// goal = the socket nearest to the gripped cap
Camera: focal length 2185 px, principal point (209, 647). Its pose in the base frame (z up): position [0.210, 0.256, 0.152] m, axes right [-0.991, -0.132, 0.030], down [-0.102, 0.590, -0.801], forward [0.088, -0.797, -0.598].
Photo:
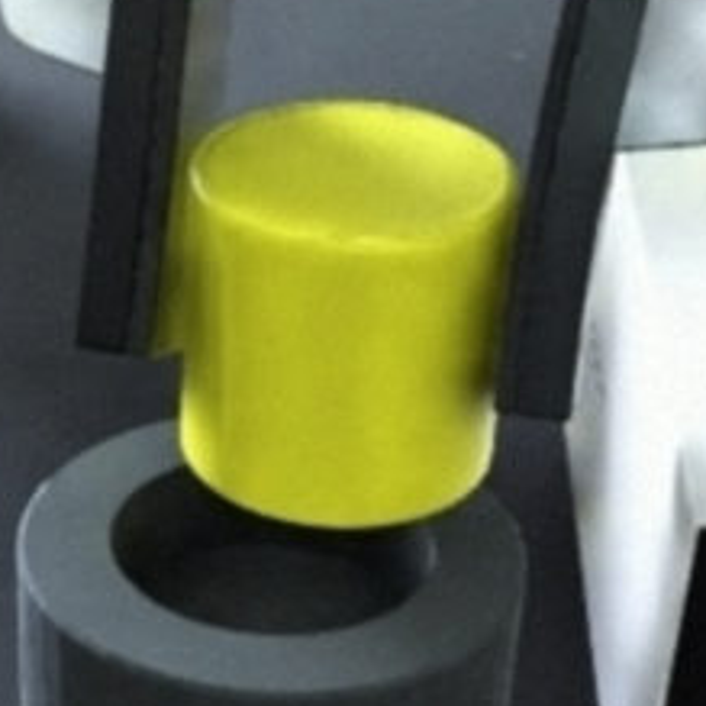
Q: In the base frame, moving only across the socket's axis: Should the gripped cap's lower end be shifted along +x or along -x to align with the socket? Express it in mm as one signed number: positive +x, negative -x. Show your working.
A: Move right ≈ -5.5 mm, along [-1.00, -0.06, 0.00]
Move to the far side ≈ -7.7 mm, along [0.06, -1.00, 0.00]
x: -5.5 × -1.0 + -7.7 × 0.06 = 5.0 mm
Final answer: 5.0

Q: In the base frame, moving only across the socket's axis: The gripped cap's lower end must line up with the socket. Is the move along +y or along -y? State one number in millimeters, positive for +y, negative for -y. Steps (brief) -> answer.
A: Move right ≈ -5.5 mm, along [-1.00, -0.06, 0.00]
Move to the far side ≈ -7.7 mm, along [0.06, -1.00, 0.00]
y: -5.5 × -0.06 + -7.7 × -1.0 = 8.0 mm
Final answer: 8.0

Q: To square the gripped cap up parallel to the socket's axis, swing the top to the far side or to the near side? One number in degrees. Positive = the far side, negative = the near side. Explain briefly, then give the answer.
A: If it were straight, the gripped cap would be seen about 59° from end-on
It's seen about 58° from end-on
Its top leans 59 - 58 = 1° to the near side, so its leading end points to the far side
Final answer: 1

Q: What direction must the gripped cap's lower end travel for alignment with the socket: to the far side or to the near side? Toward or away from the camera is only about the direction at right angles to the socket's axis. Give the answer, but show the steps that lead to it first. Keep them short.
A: Leading end at (335, 440), socket at (272, 538)
Gap along the axis ≈ 6.8 mm
Pushed straight in, it lands at (331, 499)
Its miss has a component of 43.1 px to the far side
Scale that way ≈ 5.57 px/mm
Offset = 43.1 / 5.57 = 7.7 mm
Final answer: Near side

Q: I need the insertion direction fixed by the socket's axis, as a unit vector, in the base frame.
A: [0.00, 0.00, -1.00]

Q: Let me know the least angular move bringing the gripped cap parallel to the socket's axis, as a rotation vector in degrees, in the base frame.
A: [1, 0, 0]

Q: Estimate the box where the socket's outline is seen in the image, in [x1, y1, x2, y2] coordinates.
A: [110, 453, 435, 634]

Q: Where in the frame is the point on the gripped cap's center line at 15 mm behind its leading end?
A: (344, 305)

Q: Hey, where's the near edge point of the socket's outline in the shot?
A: (264, 634)

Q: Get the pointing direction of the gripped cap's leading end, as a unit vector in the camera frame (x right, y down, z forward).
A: [-0.02, 0.79, 0.61]

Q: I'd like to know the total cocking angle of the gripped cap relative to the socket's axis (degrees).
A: 1
